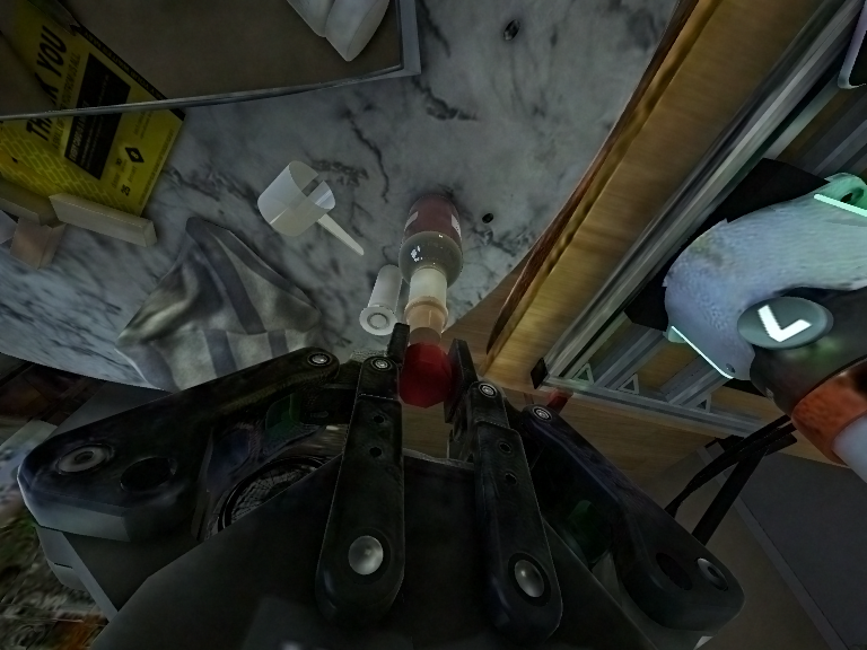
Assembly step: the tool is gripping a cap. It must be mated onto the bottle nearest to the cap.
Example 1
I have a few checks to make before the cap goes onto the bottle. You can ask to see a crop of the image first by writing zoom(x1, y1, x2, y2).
zoom(340, 270, 490, 420)
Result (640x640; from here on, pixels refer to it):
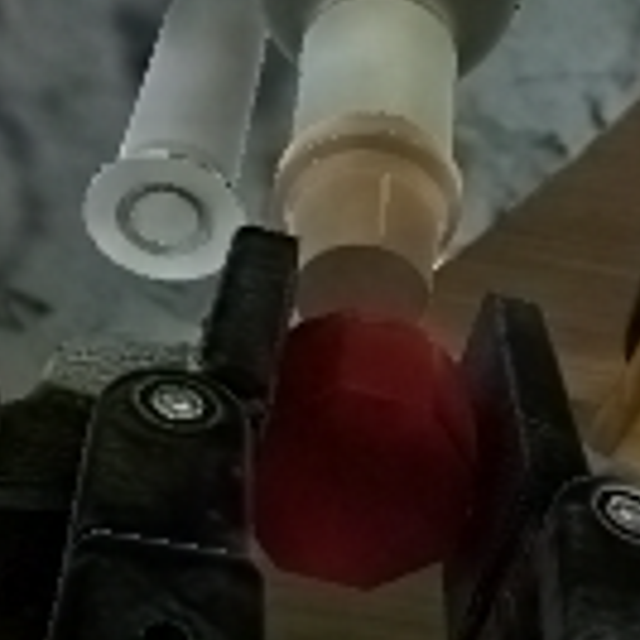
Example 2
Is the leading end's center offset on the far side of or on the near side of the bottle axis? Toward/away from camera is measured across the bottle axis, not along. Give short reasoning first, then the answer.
Leading end at (357, 407), bottle at (359, 297)
Gap along the axis ≈ 26.5 mm
Pushed straight on, it lands at (368, 246)
Its miss has a component of 51.7 px to the near side
Scale that way ≈ 5.96 px/mm
Offset = 51.7 / 5.96 = 8.7 mm
Final answer: near side
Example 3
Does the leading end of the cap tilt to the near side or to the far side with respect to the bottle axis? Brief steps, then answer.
If it were straight, the cap would be seen about 48° from end-on
It's seen about 34° from end-on
Its rear end leans 48 - 34 = 14° to the near side, so its leading end points to the far side
Final answer: far side
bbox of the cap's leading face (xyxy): [246, 310, 466, 496]
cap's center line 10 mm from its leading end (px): (354, 463)
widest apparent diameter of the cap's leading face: 221 px
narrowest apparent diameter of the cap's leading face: 186 px
